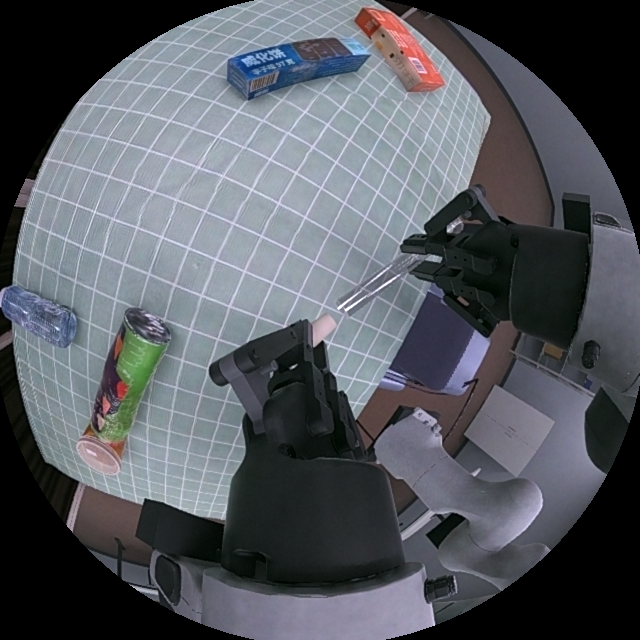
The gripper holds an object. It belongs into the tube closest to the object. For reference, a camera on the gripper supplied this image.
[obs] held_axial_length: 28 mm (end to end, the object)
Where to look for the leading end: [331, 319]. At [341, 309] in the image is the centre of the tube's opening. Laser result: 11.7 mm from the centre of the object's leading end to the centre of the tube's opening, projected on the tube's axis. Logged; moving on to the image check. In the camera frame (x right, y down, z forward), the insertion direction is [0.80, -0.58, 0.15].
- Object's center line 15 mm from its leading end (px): [318, 329]
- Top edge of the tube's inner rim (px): [335, 302]
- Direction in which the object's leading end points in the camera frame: [0.78, -0.62, 0.10]
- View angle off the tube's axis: 75°
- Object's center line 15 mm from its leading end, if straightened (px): [318, 329]
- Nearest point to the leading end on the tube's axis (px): [330, 317]
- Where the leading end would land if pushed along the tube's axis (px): [342, 311]
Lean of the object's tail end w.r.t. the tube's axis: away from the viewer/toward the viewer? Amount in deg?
3° away
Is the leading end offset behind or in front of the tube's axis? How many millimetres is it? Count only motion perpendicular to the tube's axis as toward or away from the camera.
Can't tell exactly from this view: somewhere between 9.0 mm in front and 6.0 mm behind. A closer look or another angle would help.
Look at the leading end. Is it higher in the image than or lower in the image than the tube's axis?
Lower
